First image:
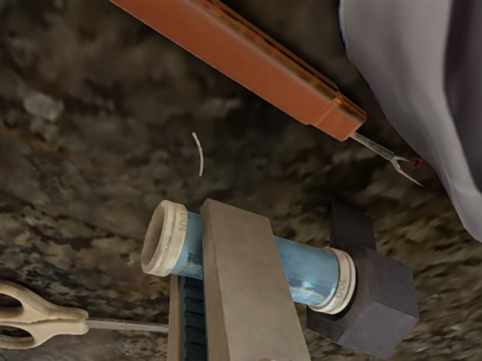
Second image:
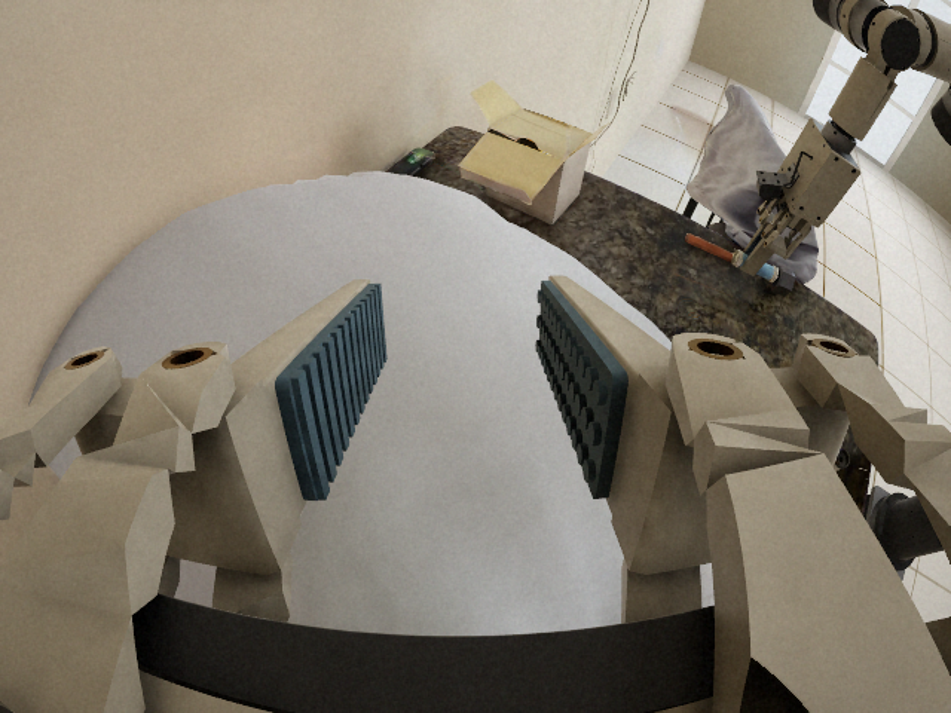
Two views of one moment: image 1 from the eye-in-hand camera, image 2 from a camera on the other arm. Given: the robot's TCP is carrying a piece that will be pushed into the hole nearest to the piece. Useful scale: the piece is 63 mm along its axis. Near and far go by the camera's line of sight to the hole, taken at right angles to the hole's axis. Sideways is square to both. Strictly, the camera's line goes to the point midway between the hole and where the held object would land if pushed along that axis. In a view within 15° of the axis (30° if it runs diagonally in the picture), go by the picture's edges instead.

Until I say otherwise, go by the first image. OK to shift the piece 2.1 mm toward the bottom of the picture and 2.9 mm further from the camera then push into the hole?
Not yet. Swing the piece's back end 6° toward the top of the picture, pivoting on its leading end. Then make that move, and guide it straight in.
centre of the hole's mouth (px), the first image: (334, 289)
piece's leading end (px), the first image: (335, 282)
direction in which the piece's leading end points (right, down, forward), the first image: [0.89, 0.29, 0.36]
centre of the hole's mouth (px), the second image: (776, 278)
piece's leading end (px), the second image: (774, 274)
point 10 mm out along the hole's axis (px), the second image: (769, 275)
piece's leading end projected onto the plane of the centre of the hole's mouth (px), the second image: (776, 275)
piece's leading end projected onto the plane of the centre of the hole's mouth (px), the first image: (342, 284)
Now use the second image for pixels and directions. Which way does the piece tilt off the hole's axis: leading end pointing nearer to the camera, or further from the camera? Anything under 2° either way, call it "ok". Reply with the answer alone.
further
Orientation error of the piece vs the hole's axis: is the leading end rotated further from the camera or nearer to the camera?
further
